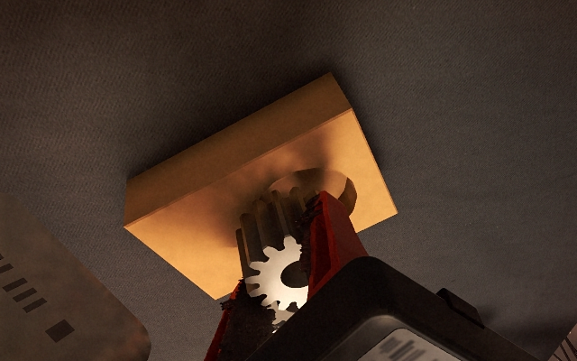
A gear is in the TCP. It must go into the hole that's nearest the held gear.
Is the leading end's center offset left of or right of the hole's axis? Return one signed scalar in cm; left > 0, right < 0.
+1.02
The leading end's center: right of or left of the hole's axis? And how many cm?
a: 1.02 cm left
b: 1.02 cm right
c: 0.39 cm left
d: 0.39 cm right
a
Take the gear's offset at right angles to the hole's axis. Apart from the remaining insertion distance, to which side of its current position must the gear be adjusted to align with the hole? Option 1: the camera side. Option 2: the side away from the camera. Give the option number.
1
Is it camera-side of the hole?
No.
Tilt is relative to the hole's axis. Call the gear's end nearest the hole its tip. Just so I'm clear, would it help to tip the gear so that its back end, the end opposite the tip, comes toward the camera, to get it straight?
No
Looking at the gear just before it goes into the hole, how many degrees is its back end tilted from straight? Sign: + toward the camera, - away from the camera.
+4.9°
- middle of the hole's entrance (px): (306, 208)
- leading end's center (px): (286, 226)
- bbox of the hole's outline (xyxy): [255, 167, 357, 242]
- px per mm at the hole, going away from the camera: 1.6
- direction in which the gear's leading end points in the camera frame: [-0.21, -0.59, 0.78]
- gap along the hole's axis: 0.44 cm
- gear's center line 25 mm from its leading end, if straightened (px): (301, 276)
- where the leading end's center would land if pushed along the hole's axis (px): (284, 219)
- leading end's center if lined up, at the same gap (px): (309, 215)
